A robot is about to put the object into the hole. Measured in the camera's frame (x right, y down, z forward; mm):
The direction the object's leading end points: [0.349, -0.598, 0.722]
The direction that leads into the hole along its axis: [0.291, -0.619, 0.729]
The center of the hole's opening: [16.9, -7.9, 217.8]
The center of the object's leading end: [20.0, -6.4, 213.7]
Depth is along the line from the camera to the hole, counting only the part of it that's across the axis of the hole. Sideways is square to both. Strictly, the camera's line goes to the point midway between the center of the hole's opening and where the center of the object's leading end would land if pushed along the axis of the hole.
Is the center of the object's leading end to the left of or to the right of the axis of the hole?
right
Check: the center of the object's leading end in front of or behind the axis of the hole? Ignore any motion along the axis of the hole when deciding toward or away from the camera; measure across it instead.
in front
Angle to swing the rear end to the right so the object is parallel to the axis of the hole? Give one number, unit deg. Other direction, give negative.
+3.5
